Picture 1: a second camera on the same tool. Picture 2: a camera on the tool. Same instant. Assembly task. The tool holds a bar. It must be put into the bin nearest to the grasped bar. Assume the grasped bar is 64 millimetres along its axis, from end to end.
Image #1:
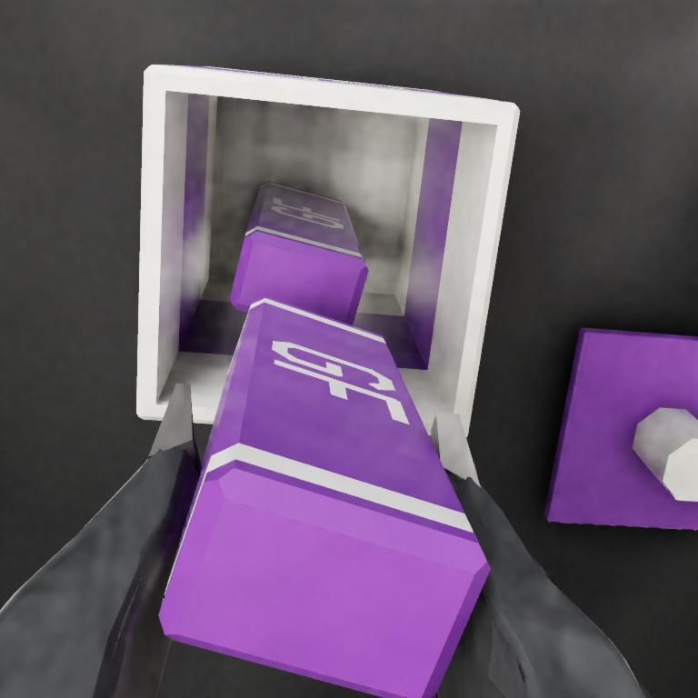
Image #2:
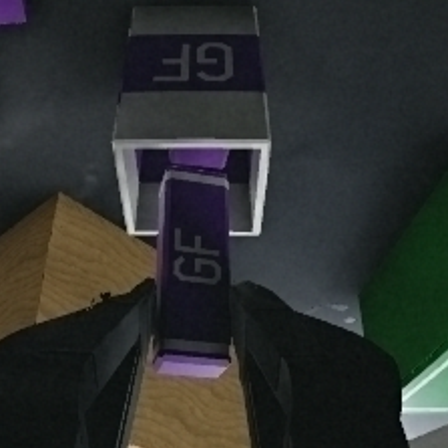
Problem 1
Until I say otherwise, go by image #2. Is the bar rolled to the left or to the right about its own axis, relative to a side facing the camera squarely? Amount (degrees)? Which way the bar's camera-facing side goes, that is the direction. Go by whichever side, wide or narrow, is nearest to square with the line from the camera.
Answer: 13 deg right

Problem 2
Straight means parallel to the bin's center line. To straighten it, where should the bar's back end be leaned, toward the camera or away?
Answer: It should be leaned toward the camera.

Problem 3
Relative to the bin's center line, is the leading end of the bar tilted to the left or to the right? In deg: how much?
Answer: 0 deg

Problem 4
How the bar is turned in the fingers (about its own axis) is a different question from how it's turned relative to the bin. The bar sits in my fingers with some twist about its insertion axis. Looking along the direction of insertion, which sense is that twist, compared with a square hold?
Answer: Clockwise

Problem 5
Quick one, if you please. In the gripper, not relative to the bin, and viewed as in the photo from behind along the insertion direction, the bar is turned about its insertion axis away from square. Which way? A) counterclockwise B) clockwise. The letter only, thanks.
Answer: B

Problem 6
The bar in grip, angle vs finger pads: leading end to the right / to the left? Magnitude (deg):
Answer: 0 deg

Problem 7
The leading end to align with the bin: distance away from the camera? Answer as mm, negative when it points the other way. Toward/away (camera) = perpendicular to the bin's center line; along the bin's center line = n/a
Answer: +11.6
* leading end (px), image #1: (308, 356)
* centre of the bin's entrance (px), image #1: (319, 270)
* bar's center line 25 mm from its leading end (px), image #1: (312, 413)
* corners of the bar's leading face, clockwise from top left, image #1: (255, 290), (391, 336), (359, 420), (226, 376)
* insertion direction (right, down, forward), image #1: [-0.06, -0.32, 0.95]
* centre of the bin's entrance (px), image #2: (192, 193)
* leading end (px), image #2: (193, 178)
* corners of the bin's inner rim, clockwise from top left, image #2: (121, 148), (261, 148), (252, 232), (134, 231)
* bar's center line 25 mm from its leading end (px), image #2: (192, 245)
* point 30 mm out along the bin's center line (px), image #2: (191, 267)
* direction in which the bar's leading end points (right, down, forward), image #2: [0.02, -0.87, 0.50]
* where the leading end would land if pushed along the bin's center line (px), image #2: (193, 170)
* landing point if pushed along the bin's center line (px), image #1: (308, 348)
